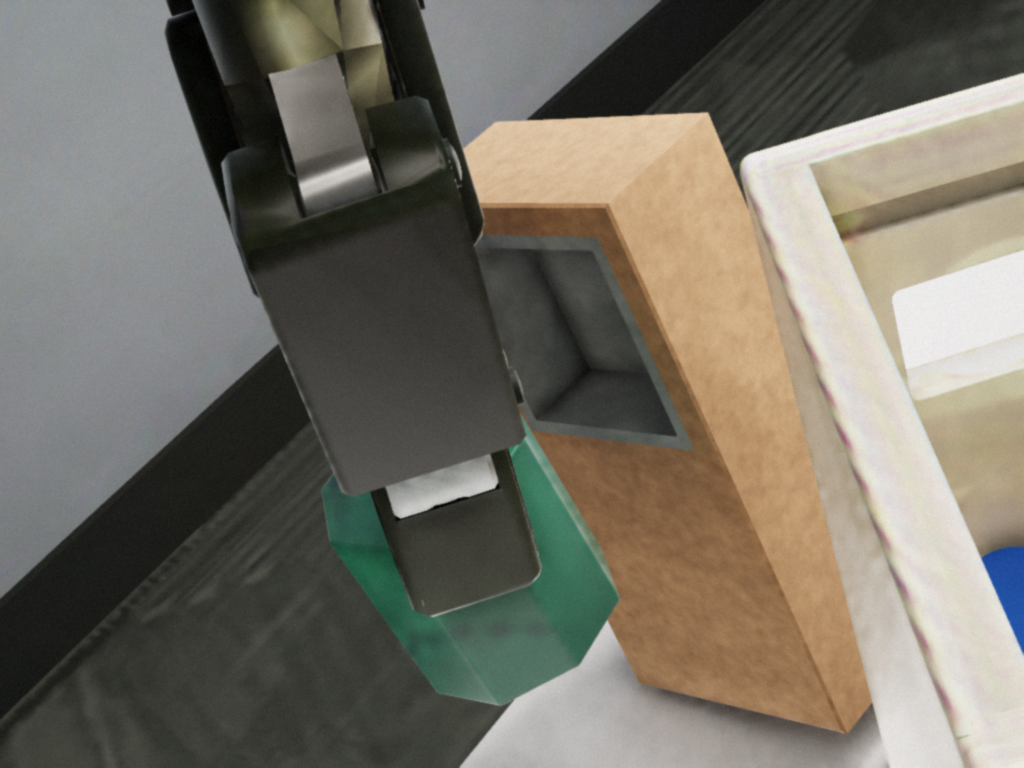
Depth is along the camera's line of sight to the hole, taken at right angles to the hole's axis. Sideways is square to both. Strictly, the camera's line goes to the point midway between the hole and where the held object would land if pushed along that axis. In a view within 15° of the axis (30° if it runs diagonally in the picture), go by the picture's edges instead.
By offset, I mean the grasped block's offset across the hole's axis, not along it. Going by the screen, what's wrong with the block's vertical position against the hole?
It's low
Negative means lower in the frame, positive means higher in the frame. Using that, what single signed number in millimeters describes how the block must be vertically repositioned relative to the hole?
+12 mm
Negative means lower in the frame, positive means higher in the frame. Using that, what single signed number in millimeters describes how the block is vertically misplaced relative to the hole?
-12 mm
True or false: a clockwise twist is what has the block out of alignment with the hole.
True
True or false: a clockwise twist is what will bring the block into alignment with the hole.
False
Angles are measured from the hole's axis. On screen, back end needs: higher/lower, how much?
Higher, 9°
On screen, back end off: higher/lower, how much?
Lower, 9°
